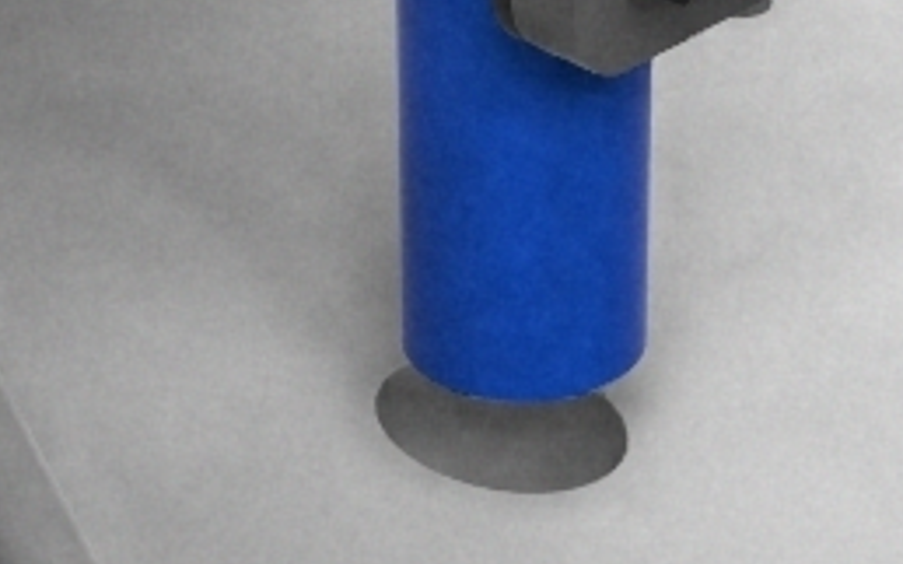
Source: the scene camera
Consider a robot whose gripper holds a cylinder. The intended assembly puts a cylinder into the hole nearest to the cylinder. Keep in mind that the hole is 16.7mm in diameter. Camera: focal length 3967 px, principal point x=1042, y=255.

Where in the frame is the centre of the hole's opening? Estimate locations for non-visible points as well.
x=503, y=418
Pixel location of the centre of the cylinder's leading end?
x=524, y=343
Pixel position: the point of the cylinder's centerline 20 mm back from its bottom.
x=525, y=74
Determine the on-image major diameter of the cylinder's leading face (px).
245 px
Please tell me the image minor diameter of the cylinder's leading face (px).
126 px
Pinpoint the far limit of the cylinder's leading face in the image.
x=536, y=282
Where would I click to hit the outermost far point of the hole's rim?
x=516, y=354
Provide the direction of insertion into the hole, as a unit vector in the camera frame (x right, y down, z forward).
[-0.24, 0.85, 0.47]
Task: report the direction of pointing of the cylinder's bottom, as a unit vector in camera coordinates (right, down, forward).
[-0.07, 0.87, 0.50]
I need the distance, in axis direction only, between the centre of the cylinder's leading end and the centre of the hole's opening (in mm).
6 mm
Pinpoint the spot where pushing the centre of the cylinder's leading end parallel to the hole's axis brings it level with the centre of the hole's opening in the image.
x=508, y=423
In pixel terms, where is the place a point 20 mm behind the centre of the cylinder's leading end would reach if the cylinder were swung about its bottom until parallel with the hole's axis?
x=579, y=79
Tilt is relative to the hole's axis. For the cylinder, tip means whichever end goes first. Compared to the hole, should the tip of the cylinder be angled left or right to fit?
Left.
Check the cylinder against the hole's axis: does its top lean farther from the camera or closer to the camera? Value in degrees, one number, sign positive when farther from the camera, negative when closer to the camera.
-1
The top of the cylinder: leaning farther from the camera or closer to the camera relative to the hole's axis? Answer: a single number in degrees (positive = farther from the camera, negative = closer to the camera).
-1
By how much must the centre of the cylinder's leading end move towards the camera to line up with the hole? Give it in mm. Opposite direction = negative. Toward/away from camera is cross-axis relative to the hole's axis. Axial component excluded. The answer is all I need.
0
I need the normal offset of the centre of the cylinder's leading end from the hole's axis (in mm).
1 mm
